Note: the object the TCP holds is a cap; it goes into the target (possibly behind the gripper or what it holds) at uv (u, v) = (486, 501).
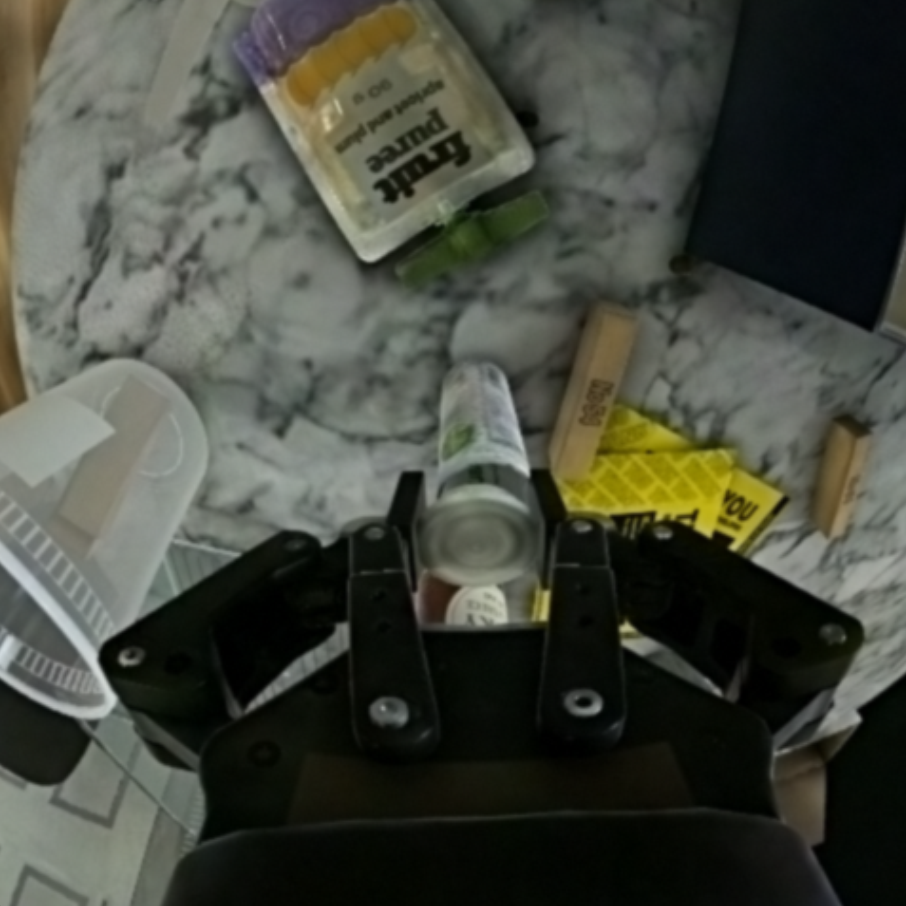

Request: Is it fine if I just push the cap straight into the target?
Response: No. Shift the cap 3.4 mm right and 0.5 mm closer to the camera. Then guide it straight in.
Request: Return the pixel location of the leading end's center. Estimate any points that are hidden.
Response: (476, 521)
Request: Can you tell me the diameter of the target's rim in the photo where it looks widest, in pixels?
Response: 92 px
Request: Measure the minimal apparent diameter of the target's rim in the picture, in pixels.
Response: 71 px
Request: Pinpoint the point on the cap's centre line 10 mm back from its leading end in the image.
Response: (477, 544)
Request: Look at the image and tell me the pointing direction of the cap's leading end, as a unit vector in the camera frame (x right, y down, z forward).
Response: [-0.03, -0.38, 0.93]
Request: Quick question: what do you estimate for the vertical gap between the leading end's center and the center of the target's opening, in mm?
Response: 8.5 mm
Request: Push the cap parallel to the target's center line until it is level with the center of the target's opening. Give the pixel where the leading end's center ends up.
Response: (475, 503)
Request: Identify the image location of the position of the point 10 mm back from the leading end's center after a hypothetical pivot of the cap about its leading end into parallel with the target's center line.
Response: (478, 544)
